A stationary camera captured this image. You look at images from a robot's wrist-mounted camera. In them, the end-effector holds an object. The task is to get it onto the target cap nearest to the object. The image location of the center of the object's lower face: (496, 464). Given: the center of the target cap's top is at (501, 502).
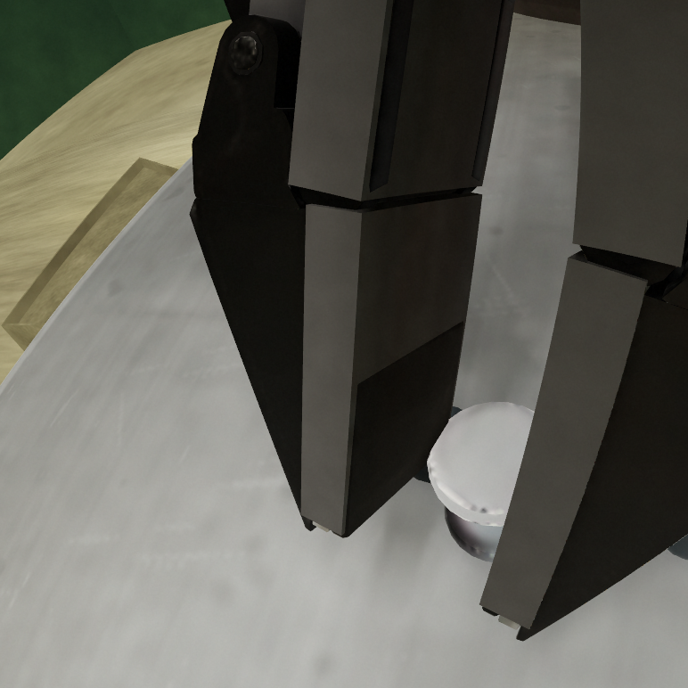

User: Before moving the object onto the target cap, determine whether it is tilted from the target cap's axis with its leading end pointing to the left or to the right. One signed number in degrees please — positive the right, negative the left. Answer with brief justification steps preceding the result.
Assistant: Leading end at (496, 464)
10 mm back along its center line: (493, 422)
If it were straight, that would be at (494, 422)
The difference has a component of 0.6 px to the left
At about 7.85 px/mm, that's 0.6 / 7.85 = 0.1 mm
Its top leans asin(0.1 / 10) = 1° that way, so its leading end points to the right
Final answer: 1

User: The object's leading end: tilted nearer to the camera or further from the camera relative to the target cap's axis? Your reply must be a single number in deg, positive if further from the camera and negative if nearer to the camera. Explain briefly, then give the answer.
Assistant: If it were straight, the object would be seen about 32° from end-on
It's seen about 32° from end-on
Its top leans 32 - 32 = 0°
Final answer: 0

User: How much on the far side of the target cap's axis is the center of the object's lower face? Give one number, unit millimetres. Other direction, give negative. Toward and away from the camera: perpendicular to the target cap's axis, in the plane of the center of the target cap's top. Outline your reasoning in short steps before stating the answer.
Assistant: Leading end at (496, 464), target cap at (501, 502)
Gap along the axis ≈ 14.6 mm
Pushed straight on, it lands at (498, 513)
Its miss has a component of 10.8 px nearer to the camera
Scale that way ≈ 5.45 px/mm
Offset = 10.8 / 5.45 = 2.0 mm
Final answer: -2.0
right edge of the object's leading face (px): (564, 461)
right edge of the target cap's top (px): (560, 499)
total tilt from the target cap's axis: 1°
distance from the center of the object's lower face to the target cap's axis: 2.0 mm
